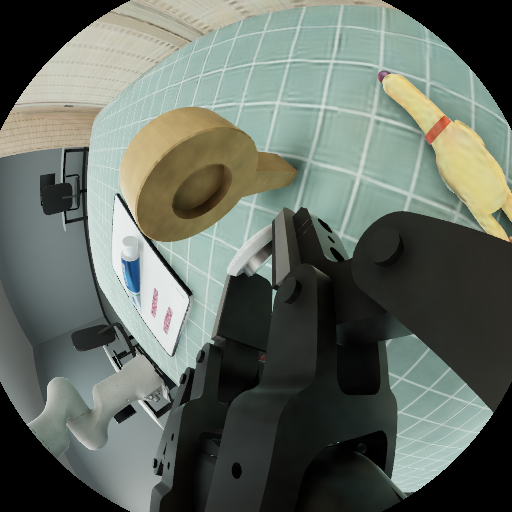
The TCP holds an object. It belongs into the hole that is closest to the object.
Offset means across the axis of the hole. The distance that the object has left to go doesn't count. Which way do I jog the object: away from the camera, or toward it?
toward
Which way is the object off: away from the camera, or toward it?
away
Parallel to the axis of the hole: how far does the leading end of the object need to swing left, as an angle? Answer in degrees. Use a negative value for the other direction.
-3.3
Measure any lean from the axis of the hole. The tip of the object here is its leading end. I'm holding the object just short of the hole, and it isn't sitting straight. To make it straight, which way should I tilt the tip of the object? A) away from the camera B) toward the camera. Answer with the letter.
A
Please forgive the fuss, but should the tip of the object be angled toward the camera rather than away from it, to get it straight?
No
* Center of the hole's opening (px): (203, 193)
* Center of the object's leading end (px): (248, 242)
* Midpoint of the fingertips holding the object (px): (272, 263)
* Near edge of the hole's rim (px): (188, 175)
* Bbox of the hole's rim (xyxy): [172, 163, 232, 219]
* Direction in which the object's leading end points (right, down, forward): [-0.69, -0.71, 0.11]
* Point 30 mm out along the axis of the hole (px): (245, 241)
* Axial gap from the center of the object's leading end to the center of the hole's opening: 0.0301 m
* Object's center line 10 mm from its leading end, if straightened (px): (264, 260)
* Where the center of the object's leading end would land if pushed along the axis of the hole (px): (207, 196)
